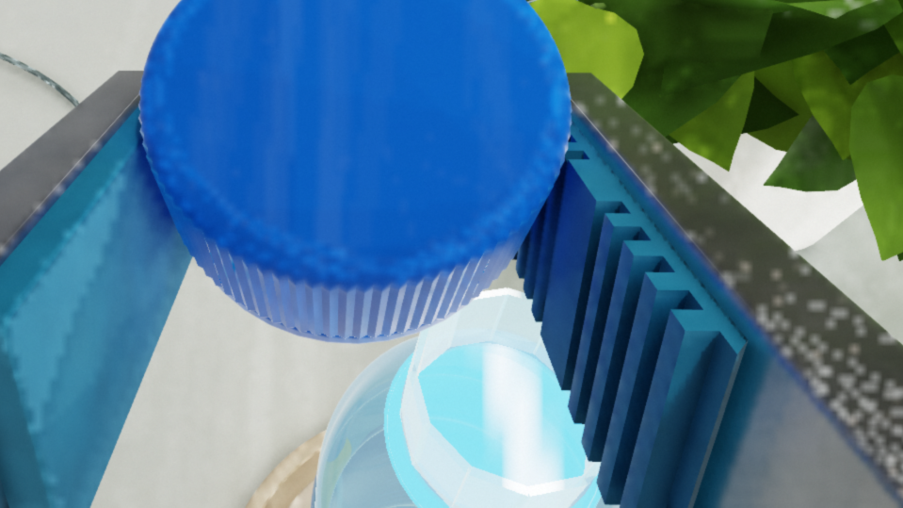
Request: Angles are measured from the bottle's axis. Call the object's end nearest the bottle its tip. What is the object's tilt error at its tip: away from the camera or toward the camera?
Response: The tip is off by 13° away from the camera.
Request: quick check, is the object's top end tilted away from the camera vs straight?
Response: no
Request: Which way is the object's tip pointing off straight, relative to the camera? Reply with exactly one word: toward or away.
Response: away
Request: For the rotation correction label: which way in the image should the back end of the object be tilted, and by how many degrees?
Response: Left, 4°
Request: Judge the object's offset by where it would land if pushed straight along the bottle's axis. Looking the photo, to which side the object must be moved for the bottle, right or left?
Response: Right
